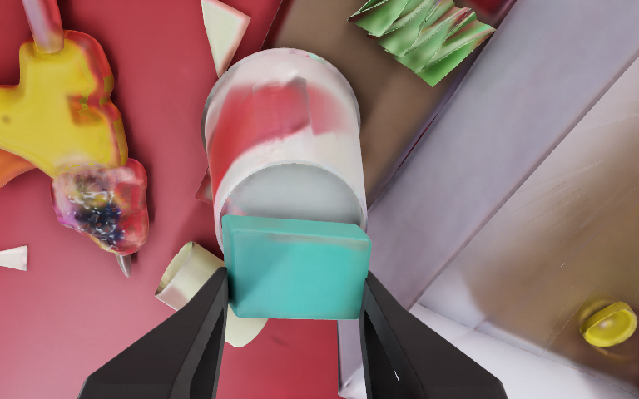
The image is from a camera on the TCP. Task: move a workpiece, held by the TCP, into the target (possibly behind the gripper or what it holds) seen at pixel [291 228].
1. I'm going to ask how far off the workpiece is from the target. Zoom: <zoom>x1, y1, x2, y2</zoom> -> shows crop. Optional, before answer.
<zoom>170, 120, 440, 390</zoom>
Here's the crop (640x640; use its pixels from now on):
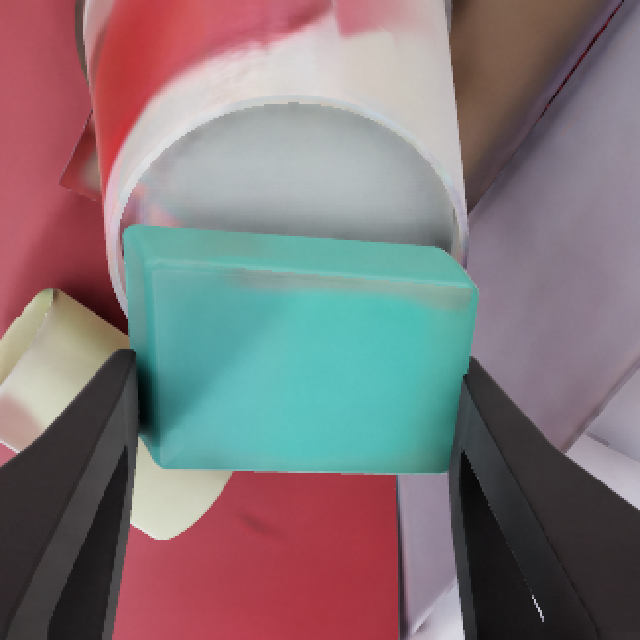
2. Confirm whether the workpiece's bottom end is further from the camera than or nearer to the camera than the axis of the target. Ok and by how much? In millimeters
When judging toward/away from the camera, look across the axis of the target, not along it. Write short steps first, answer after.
Leading end at (286, 337), target at (287, 257)
Gap along the axis ≈ 3.8 mm
Pushed straight in, it lands at (287, 321)
Its miss has a component of 64.0 px further from the camera
Scale that way ≈ 5.48 px/mm
Offset = 64.0 / 5.48 = 11.7 mm
Answer: further, 11.7 mm
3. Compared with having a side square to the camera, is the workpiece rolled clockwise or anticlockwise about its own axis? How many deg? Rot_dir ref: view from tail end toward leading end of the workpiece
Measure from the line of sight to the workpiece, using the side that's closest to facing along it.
clockwise, 2°
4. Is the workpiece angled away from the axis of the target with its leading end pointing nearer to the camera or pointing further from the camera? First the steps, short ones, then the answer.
If it were straight, the workpiece would be seen about 38° from end-on
It's seen about 40° from end-on
Its tail end leans 40 - 38 = 2° further from the camera, so its leading end points nearer to the camera
Answer: nearer
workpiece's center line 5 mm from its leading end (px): (286, 359)
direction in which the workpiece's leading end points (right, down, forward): [-0.05, -0.55, 0.83]
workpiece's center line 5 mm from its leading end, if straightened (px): (286, 358)
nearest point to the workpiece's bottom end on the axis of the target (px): (287, 272)
